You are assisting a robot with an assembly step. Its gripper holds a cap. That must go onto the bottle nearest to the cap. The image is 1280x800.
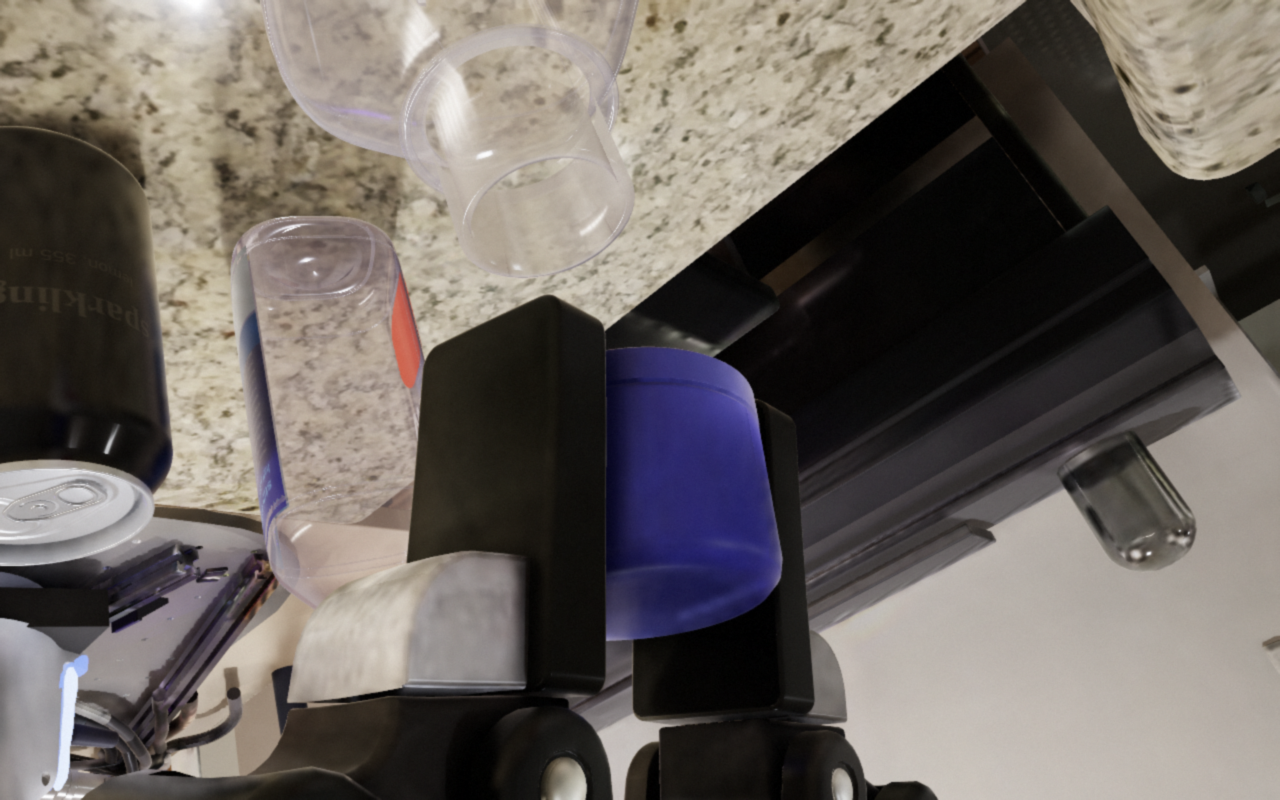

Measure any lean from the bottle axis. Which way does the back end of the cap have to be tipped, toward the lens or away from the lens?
Away from the lens
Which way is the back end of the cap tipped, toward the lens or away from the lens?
Toward the lens
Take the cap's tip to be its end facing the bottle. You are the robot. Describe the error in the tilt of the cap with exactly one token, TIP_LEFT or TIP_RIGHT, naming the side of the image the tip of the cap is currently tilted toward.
TIP_RIGHT
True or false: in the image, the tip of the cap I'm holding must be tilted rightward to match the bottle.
False
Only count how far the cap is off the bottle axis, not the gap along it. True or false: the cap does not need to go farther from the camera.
False
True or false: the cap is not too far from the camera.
True
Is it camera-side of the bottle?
Yes.
